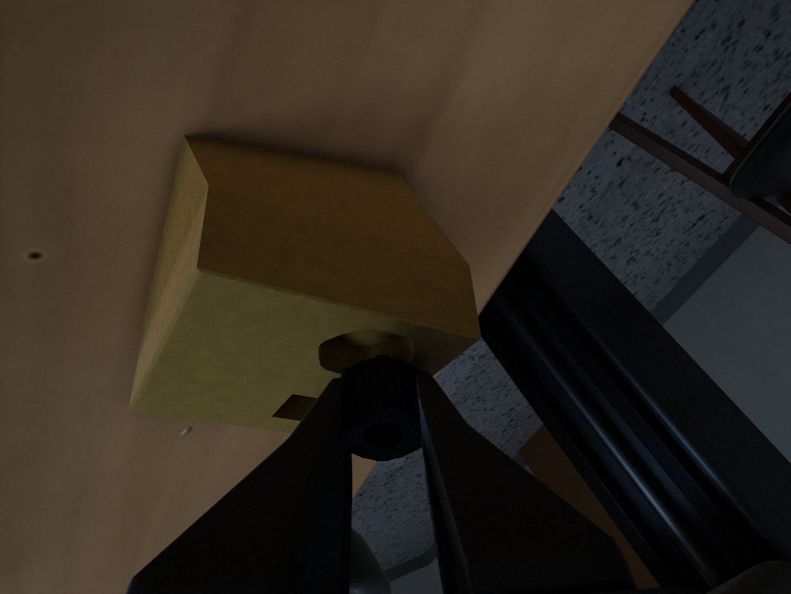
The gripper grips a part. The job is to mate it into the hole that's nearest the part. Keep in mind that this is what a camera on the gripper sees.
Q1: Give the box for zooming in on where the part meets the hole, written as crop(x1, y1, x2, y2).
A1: crop(280, 300, 480, 500)
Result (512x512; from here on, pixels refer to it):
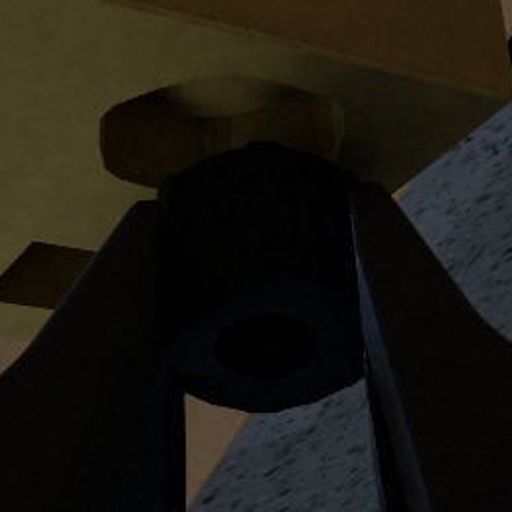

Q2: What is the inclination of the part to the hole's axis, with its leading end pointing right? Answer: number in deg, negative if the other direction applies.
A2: 1

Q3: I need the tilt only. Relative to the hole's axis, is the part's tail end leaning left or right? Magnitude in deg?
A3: 1° left

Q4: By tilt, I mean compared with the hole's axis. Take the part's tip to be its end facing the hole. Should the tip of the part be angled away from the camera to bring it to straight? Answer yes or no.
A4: no

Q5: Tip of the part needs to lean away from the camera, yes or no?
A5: No

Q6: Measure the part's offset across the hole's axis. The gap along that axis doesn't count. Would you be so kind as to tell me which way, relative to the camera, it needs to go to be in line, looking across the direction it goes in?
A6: Toward the camera

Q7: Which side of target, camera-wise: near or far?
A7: Far.
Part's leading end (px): [260, 212]
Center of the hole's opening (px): [221, 140]
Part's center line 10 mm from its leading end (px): [263, 294]
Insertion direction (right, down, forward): [-0.06, -0.83, 0.55]
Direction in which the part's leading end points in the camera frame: [-0.05, -0.65, 0.76]
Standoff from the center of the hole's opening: 4.5 mm
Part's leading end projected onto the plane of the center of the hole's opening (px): [257, 170]
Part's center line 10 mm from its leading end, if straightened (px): [265, 310]
